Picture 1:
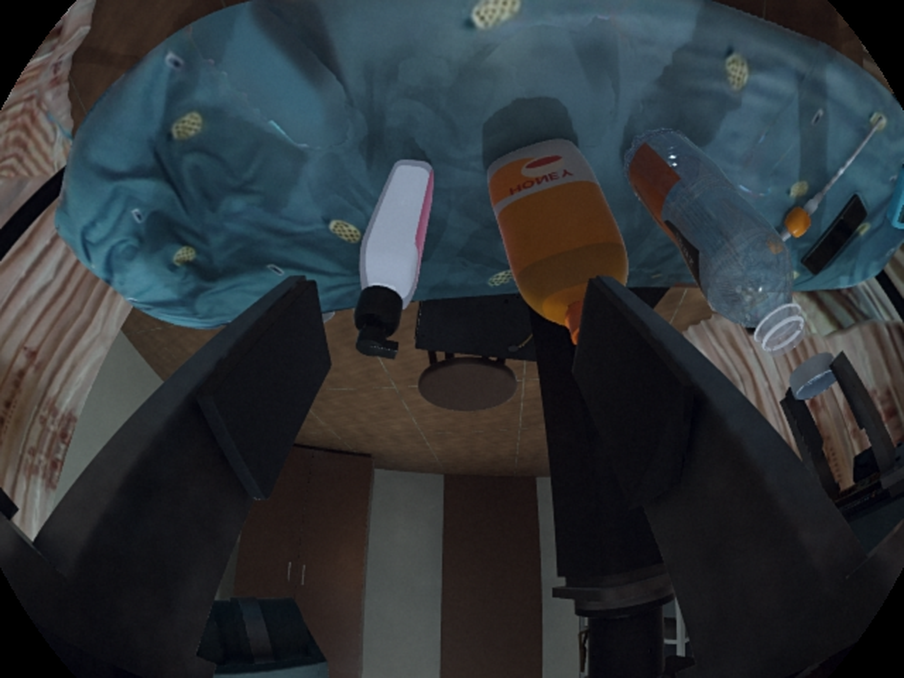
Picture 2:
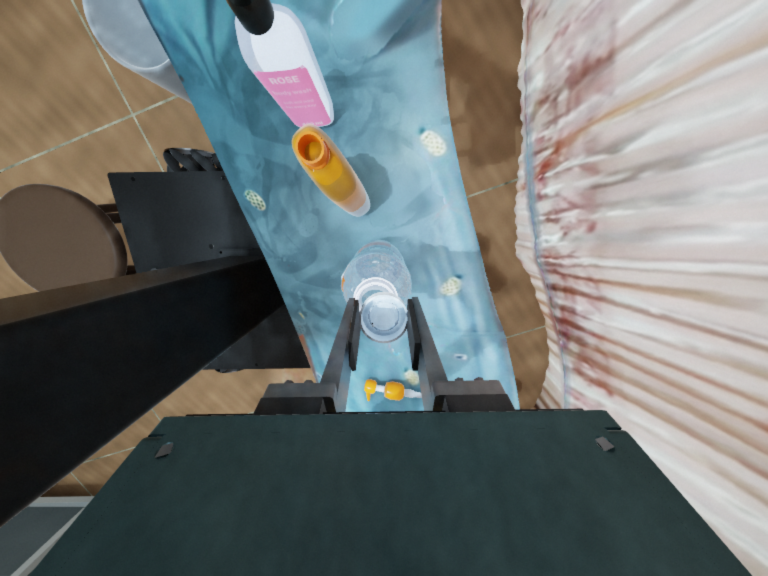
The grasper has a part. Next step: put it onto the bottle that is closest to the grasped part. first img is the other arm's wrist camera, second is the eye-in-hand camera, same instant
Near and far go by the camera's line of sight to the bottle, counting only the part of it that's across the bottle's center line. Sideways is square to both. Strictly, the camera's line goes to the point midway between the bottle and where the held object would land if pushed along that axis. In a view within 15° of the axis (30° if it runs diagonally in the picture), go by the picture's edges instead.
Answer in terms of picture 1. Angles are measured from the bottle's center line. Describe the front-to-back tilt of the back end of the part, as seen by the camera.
Leaning toward the camera

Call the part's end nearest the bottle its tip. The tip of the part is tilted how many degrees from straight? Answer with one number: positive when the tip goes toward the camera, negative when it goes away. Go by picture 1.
-5°

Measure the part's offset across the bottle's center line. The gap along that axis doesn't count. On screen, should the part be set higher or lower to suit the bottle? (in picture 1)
lower

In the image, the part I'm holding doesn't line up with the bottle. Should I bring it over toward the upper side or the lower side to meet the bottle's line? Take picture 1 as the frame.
lower

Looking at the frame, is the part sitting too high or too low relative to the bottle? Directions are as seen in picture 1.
Too high
